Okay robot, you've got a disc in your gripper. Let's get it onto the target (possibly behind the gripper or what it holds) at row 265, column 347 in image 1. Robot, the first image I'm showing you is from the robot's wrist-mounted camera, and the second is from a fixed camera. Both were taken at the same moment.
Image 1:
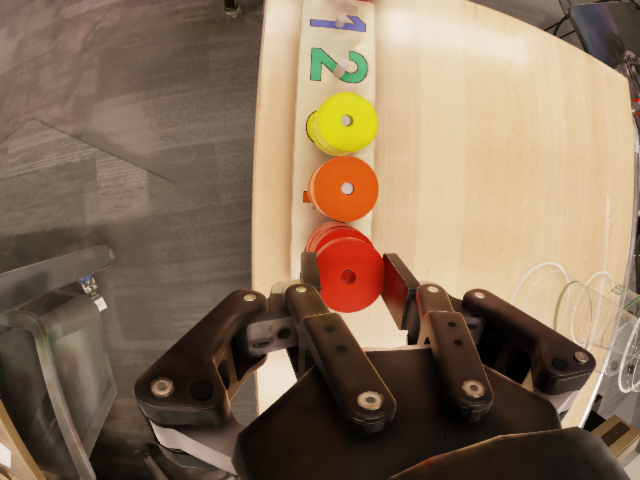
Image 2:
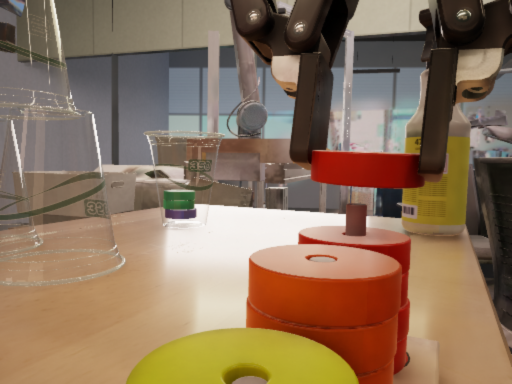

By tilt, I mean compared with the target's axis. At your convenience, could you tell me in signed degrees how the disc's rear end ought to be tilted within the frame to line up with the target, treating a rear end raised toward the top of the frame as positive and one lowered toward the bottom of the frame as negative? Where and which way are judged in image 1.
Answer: -2°
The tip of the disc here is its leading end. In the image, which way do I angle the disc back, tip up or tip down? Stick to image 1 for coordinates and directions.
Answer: Tip up
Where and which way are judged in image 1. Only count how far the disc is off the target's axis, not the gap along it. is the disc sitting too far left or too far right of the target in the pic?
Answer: too far left
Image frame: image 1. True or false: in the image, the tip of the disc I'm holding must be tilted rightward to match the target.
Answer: False
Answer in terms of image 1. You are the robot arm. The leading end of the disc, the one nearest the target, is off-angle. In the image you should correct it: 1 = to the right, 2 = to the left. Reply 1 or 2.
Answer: 2
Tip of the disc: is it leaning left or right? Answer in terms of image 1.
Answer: Right.
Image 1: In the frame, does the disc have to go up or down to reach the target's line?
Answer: It has to go up in the frame.
